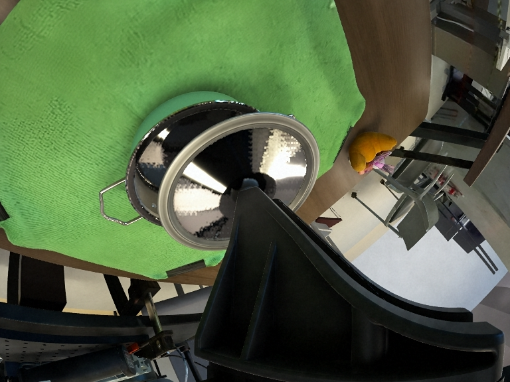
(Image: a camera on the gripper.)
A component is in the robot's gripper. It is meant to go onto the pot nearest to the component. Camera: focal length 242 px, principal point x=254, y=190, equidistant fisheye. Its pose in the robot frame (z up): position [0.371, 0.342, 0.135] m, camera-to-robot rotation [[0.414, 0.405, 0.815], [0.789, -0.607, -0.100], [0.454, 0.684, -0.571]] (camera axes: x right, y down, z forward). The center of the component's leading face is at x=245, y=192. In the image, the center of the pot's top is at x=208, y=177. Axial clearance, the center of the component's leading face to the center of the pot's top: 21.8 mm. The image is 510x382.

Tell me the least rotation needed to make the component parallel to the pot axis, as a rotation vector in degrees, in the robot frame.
[1, 5, 0]
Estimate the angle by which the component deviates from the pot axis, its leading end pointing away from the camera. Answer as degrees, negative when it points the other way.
5
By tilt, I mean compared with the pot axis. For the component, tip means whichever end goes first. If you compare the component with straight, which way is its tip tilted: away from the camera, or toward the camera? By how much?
Away from the camera, 5 degrees
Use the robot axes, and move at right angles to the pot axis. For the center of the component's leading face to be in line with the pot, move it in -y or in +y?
-y
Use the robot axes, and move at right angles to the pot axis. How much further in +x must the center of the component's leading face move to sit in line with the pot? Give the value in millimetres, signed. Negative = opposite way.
-5.9
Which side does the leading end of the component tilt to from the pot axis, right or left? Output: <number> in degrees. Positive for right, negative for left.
0
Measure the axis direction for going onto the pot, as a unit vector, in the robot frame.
[0.00, 0.00, -1.00]
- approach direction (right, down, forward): [-0.45, -0.68, 0.57]
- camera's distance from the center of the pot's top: 14.8 cm
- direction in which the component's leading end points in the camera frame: [-0.43, -0.64, 0.64]
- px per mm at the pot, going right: 1.6
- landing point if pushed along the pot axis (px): x=230, y=168
